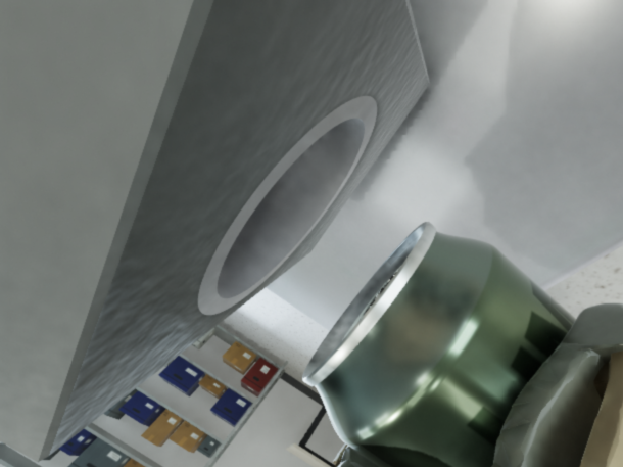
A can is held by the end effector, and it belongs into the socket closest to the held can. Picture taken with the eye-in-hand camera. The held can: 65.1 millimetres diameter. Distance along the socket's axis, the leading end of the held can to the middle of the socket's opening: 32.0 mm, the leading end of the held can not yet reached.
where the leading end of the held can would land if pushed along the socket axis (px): [266, 220]

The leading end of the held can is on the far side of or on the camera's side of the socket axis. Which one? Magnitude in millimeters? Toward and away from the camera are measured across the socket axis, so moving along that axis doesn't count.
camera's side, 23 mm

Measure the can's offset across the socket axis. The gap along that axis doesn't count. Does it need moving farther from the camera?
Yes.
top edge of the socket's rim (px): [364, 132]
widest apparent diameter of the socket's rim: 226 px
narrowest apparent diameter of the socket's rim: 55 px
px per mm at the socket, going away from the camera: 0.7
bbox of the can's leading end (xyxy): [301, 220, 427, 379]

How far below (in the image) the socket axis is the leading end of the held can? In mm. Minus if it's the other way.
7

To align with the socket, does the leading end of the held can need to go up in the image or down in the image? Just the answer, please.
up
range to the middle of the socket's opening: 11.2 cm
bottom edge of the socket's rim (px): [230, 298]
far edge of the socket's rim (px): [310, 228]
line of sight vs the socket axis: 78°
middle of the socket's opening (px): [297, 214]
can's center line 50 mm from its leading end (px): [494, 400]
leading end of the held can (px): [363, 296]
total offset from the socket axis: 24 mm
